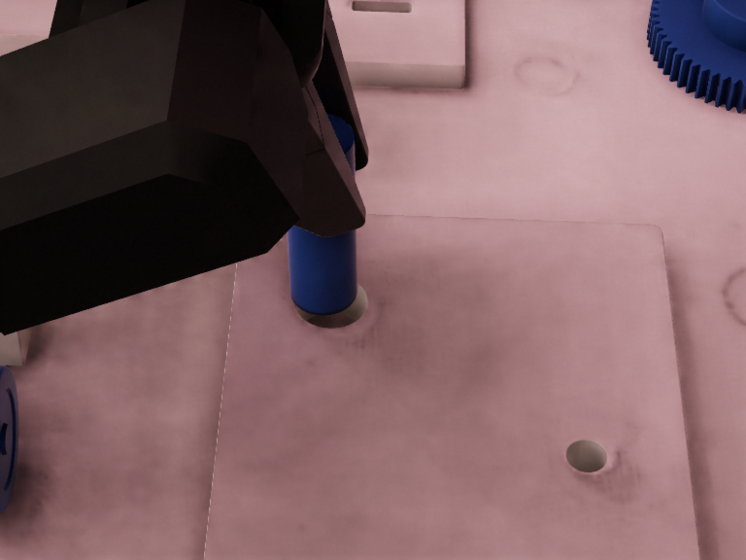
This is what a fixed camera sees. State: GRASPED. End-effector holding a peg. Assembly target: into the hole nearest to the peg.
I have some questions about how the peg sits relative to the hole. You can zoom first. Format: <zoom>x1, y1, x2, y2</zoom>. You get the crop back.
<zoom>260, 220, 400, 360</zoom>
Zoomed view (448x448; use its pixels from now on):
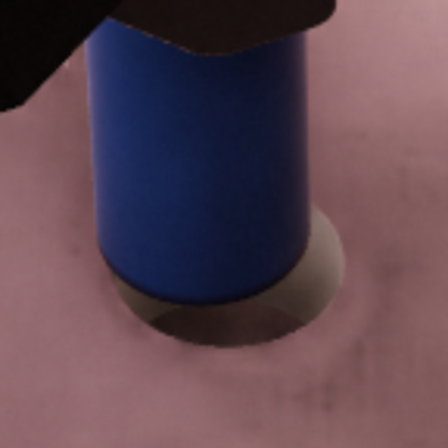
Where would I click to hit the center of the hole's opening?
(227, 260)
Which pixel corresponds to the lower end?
(203, 231)
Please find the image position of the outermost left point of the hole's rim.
(111, 259)
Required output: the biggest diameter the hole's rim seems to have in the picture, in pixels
231 px
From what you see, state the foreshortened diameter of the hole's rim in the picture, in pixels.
168 px
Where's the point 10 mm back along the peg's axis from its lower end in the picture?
(199, 138)
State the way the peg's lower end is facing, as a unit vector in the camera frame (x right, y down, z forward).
[0.01, 0.68, 0.73]
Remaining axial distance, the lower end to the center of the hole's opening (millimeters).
3.3 mm
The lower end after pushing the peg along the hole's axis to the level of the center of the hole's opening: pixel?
(203, 261)
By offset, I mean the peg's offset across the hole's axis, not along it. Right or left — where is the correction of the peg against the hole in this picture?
Right
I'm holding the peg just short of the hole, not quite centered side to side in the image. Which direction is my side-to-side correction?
Rightward.
